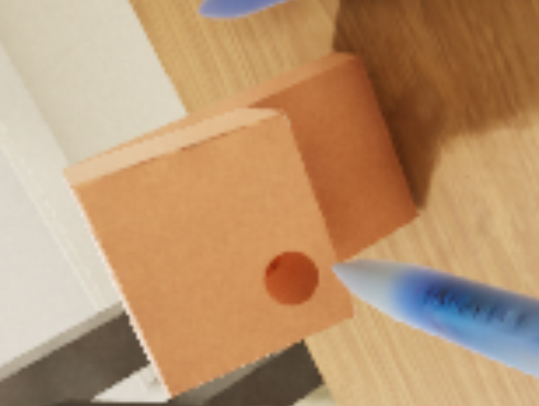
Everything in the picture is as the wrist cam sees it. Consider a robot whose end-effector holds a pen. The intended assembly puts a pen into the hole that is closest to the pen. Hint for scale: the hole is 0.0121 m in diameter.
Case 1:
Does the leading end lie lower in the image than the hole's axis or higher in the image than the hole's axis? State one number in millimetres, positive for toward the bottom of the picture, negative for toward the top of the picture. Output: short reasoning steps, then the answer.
Leading end at [336, 268], hole at [291, 278]
Gap along the axis ≈ 29.0 mm
Pushed straight in, it lands at [295, 244]
Its miss has a component of 33.4 px toward the top of the picture
Scale that way ≈ 4.53 px/mm
Offset = 33.4 / 4.53 = 7.4 mm
=> -7.4

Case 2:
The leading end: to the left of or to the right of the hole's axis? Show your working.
Leading end at [336, 268], hole at [291, 278]
Gap along the axis ≈ 29.0 mm
Pushed straight in, it lands at [295, 244]
Its miss has a component of 5.8 px to the right
Scale that way ≈ 4.52 px/mm
Offset = 5.8 / 4.52 = 1.3 mm
=> right

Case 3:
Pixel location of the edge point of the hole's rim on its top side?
[290, 251]

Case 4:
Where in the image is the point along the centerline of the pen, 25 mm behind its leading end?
[396, 288]

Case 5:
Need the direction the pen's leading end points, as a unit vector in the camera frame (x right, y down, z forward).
[-0.51, -0.20, 0.83]

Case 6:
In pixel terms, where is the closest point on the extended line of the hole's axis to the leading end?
[331, 306]
